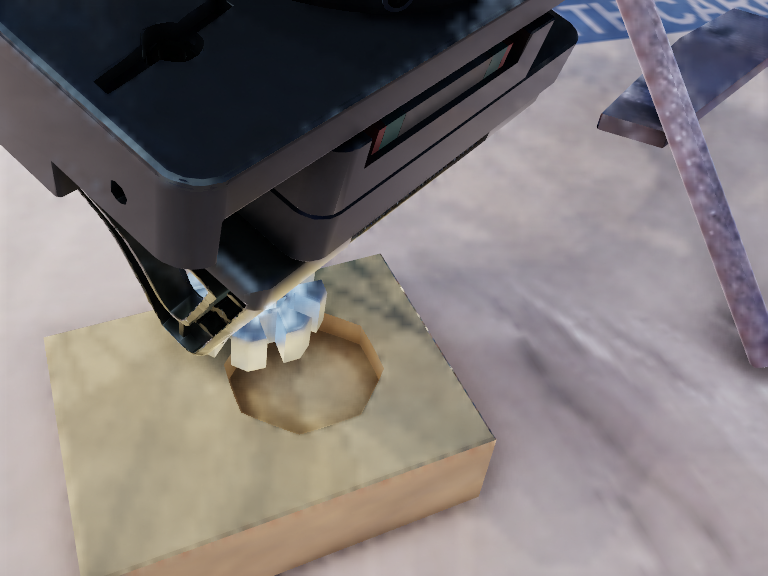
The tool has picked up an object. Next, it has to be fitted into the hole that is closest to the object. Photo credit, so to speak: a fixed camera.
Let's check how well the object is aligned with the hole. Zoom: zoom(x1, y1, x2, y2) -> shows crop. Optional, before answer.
zoom(90, 150, 480, 540)
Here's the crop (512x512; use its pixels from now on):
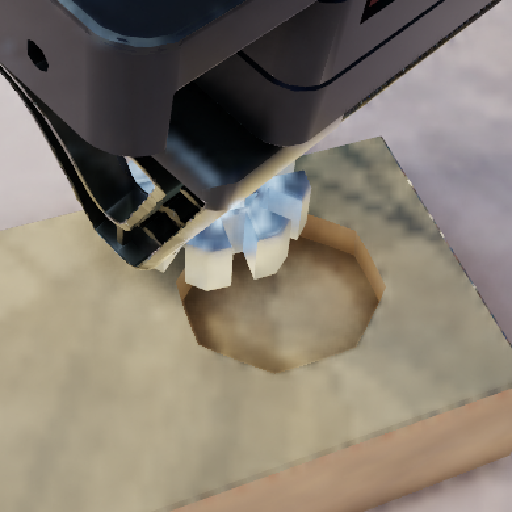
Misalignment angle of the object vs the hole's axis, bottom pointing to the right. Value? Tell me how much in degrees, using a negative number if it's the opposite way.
-5
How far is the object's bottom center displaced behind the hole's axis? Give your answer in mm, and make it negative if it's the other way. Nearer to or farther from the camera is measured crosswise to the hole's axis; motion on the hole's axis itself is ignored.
+13
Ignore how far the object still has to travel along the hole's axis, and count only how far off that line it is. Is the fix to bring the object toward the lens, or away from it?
Toward the lens, 13 mm.
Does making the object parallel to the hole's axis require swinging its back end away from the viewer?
Yes
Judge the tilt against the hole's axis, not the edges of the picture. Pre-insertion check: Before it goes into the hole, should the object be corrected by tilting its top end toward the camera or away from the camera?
Its top end should be tilted 5° away from the camera.
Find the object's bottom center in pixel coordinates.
(216, 218)
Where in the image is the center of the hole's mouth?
(281, 284)
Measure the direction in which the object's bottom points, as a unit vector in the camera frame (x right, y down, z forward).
[-0.15, 0.65, 0.75]
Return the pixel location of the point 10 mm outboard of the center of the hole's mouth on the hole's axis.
(280, 248)
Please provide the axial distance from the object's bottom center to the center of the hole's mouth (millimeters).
4 mm
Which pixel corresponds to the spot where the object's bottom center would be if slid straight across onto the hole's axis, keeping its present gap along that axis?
(281, 269)
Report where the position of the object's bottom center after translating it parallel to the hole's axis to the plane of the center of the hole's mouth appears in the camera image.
(218, 233)
